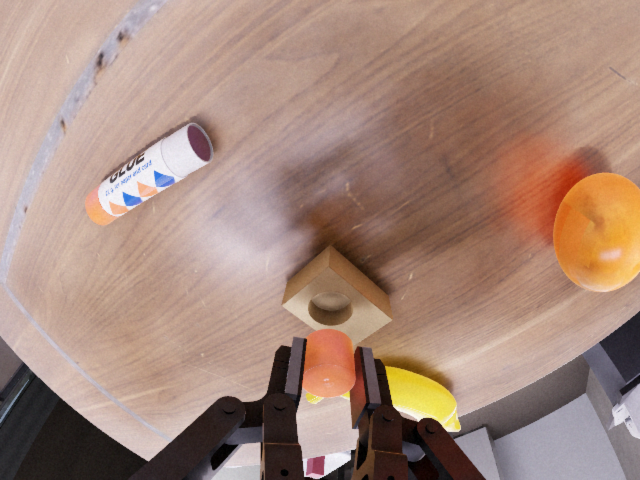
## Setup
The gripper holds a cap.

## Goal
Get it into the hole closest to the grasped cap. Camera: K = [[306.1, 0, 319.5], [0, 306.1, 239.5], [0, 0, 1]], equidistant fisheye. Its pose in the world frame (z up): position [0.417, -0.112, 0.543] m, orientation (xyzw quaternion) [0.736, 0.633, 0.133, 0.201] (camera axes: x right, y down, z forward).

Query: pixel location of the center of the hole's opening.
[330, 309]
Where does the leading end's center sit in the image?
[327, 348]
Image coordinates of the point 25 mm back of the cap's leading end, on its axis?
[327, 382]
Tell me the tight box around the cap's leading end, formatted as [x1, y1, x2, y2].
[302, 328, 353, 365]
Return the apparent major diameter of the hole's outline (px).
45 px
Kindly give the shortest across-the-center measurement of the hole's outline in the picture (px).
34 px
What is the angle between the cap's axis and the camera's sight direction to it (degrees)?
42 degrees
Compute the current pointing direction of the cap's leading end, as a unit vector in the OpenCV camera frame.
[0.02, -0.37, 0.93]
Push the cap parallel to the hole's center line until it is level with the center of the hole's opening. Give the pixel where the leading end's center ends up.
[329, 309]
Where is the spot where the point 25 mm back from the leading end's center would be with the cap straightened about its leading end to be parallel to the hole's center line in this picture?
[325, 385]
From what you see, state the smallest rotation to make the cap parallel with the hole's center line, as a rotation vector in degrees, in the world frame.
[3, 5, 0]
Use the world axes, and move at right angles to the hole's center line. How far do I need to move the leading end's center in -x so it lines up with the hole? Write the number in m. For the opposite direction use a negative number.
-0.0001
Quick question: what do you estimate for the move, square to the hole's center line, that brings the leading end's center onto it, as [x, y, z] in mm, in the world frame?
[0.1, 0.4, 0.0]
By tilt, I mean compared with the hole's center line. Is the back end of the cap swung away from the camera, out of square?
No
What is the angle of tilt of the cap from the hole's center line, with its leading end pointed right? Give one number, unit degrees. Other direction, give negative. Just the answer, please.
-2
